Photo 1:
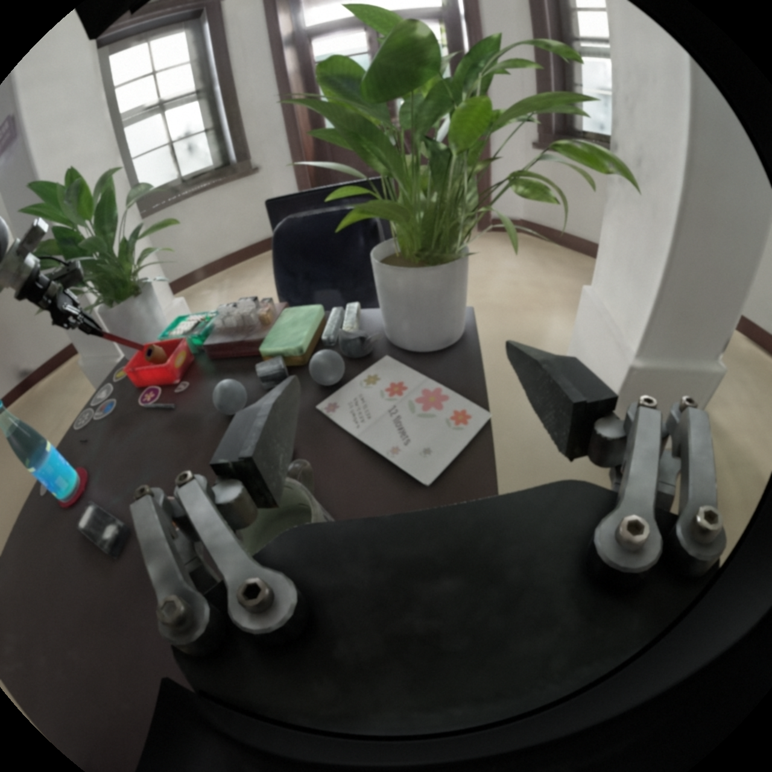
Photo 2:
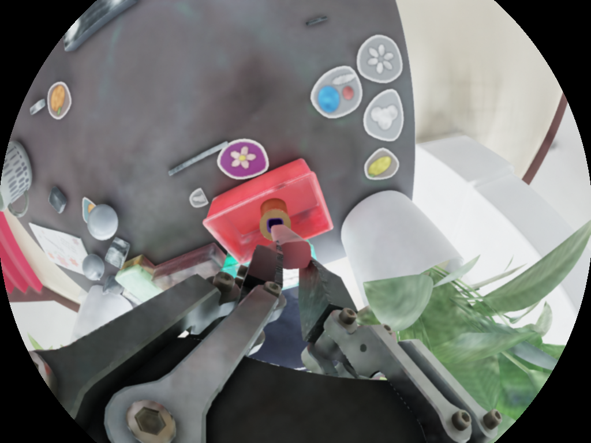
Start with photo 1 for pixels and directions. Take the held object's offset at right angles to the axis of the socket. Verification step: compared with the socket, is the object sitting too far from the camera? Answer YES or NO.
YES

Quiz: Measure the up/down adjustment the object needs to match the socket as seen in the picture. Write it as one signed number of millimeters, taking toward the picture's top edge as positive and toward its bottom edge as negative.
-4 mm

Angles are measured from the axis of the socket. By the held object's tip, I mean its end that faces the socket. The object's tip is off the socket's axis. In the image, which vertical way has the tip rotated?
Up

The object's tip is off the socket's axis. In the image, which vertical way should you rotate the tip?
Down

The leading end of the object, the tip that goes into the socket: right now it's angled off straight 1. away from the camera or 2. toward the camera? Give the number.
2

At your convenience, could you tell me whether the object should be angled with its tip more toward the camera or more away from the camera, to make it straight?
Away

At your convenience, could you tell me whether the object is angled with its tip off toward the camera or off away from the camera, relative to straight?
Toward

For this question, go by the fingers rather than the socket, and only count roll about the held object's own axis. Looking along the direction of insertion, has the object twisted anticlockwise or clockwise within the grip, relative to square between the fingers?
anticlockwise

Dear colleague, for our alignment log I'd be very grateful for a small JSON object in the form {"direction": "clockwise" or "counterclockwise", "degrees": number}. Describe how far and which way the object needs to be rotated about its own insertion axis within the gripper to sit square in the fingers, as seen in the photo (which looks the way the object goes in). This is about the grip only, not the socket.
{"direction": "clockwise", "degrees": 28}

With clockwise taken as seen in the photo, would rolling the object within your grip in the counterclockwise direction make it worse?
Yes
